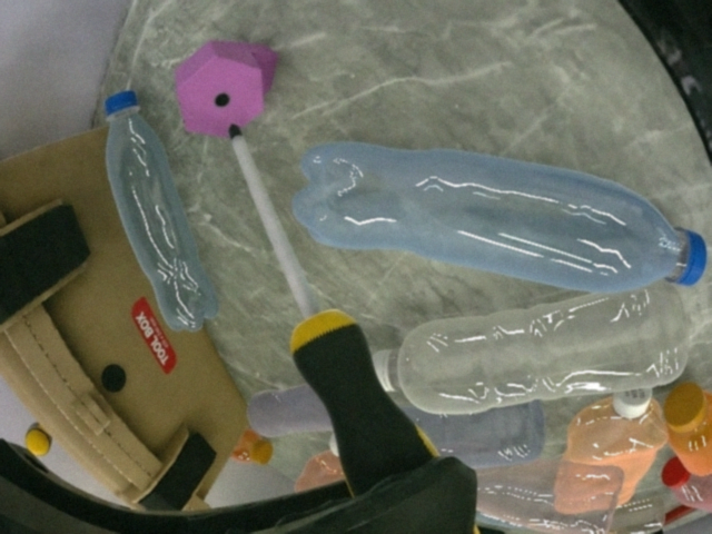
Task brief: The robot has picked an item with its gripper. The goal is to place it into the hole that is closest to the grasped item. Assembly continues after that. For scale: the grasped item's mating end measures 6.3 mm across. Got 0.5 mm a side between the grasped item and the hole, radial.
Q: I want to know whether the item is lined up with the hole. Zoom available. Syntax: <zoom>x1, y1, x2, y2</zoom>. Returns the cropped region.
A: <zoom>180, 60, 300, 180</zoom>
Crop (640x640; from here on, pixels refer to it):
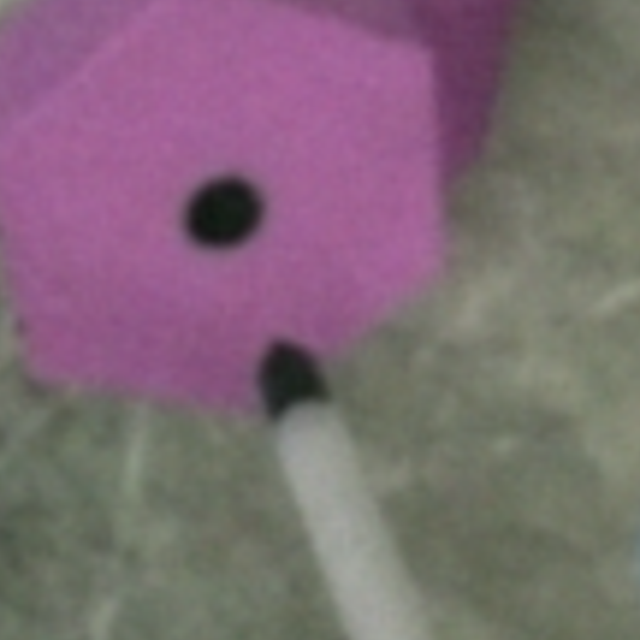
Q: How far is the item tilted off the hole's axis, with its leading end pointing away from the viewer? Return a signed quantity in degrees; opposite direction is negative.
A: -5
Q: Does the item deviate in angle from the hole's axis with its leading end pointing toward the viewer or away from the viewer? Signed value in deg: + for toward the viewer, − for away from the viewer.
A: 5
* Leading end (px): (276, 346)
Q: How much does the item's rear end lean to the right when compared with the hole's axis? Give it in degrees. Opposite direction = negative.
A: 0
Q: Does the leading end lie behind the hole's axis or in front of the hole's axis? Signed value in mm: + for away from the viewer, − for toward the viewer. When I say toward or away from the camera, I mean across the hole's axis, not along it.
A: 2
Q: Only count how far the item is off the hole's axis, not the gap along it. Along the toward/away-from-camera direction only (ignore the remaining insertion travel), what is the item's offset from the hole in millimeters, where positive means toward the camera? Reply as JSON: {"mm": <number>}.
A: {"mm": -2}
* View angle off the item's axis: 38°
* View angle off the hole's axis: 28°
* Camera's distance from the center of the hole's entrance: 17.6 cm
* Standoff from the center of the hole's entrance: 24 mm
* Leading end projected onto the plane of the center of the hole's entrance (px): (233, 228)
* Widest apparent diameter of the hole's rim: 77 px
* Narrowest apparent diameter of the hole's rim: 63 px
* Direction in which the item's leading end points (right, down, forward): [-0.45, -0.82, 0.35]
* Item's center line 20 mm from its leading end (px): (331, 488)
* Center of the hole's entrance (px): (224, 213)
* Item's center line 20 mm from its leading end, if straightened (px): (323, 472)
